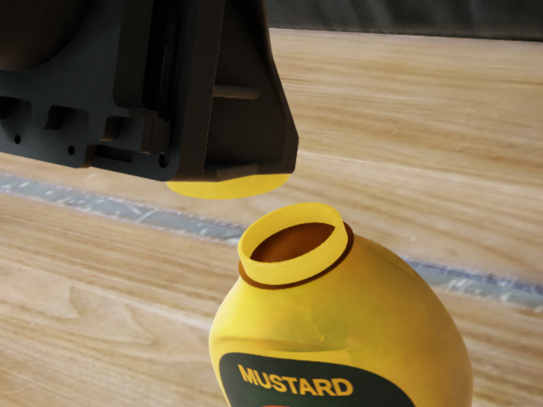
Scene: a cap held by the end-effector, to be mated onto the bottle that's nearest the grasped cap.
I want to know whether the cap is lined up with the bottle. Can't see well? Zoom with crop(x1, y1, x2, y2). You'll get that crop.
crop(100, 70, 410, 380)
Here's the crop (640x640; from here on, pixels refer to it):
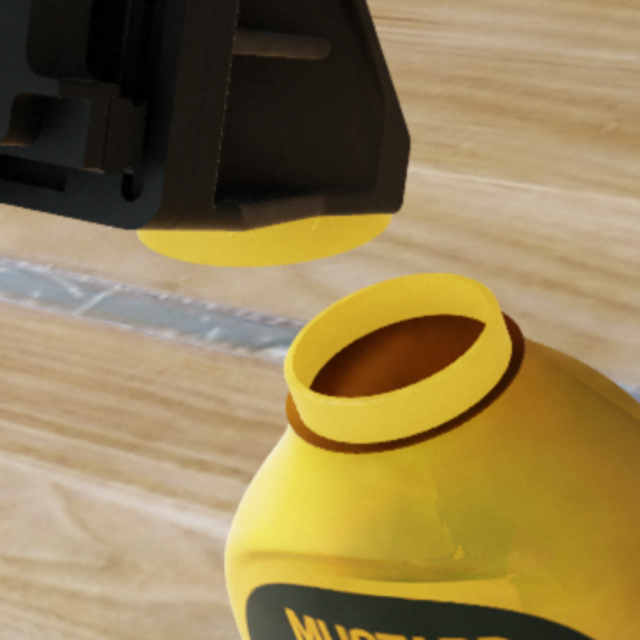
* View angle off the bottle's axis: 60°
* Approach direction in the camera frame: [0.31, 0.82, 0.48]
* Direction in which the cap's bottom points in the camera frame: [0.05, 0.93, 0.36]
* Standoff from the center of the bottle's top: 22.5 mm
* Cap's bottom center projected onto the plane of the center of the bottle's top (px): (309, 336)

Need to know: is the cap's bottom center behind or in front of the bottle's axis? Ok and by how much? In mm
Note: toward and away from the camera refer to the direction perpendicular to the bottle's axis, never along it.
Behind, 8.9 mm

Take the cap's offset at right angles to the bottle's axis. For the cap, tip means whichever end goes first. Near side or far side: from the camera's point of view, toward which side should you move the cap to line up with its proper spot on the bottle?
Near side

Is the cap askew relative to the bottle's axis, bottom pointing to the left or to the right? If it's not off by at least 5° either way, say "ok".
Left

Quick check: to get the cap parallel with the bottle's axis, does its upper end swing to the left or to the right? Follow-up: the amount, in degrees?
Left, 16°

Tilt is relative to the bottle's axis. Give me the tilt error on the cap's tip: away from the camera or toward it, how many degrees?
Toward the camera, 6°

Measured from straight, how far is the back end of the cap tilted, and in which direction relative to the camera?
6°, away from the camera

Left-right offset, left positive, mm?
12.1 mm

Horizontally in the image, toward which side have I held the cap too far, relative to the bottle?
The left.
